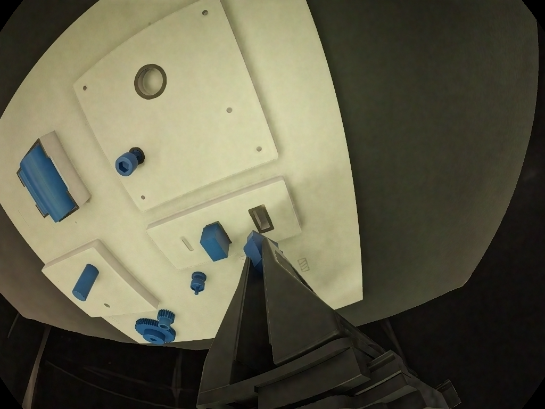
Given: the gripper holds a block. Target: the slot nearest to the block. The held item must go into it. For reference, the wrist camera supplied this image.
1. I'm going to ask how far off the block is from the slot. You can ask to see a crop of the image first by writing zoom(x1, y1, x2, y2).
zoom(190, 160, 290, 260)
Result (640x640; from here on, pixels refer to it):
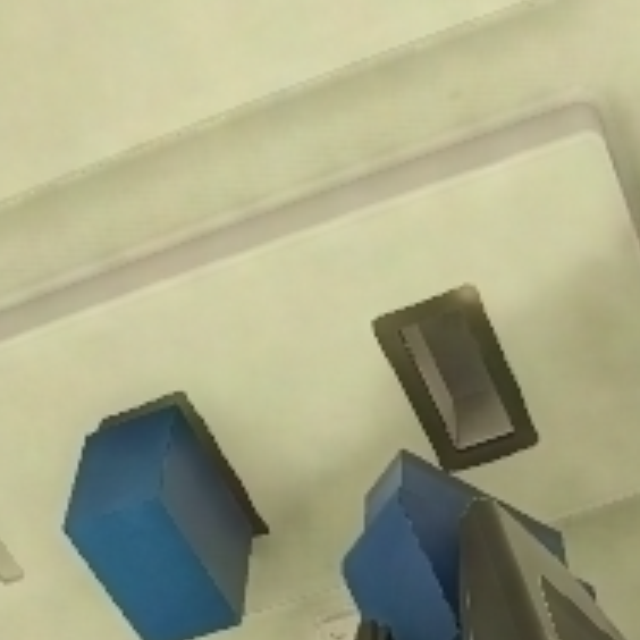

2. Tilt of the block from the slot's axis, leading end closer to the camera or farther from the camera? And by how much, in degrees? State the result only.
Farther, 8 degrees

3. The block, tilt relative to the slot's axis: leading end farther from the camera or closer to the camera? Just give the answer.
Farther

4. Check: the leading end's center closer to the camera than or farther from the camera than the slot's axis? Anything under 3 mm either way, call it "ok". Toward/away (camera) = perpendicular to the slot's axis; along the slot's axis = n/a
Closer

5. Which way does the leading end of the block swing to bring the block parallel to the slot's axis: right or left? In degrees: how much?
Left, 1 degree

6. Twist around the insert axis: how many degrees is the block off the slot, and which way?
36°, counterclockwise

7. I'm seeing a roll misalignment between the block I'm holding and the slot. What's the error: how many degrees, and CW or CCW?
36° CCW

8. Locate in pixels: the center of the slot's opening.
(459, 384)

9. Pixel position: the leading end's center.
(464, 515)

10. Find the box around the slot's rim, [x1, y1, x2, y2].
[397, 308, 517, 455]

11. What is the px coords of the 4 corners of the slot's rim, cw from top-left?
(397, 329), (460, 308), (517, 435), (457, 455)

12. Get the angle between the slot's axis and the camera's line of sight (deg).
36 degrees

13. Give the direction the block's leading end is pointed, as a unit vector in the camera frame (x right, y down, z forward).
[-0.08, -0.42, 0.91]

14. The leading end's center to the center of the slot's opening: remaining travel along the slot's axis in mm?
28.9 mm

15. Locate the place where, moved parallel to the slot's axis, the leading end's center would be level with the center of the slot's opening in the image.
(447, 345)

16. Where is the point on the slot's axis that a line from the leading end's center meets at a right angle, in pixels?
(478, 557)

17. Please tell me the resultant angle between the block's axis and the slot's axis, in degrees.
8 degrees
